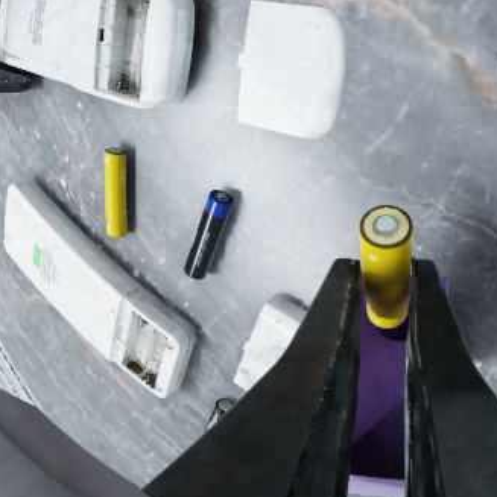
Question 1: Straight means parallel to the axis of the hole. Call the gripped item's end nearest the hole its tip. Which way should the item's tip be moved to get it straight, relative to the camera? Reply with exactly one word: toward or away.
toward
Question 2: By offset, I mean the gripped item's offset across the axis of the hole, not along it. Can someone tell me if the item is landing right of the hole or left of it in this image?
It's landing left of it.
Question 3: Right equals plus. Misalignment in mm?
-3.3 mm
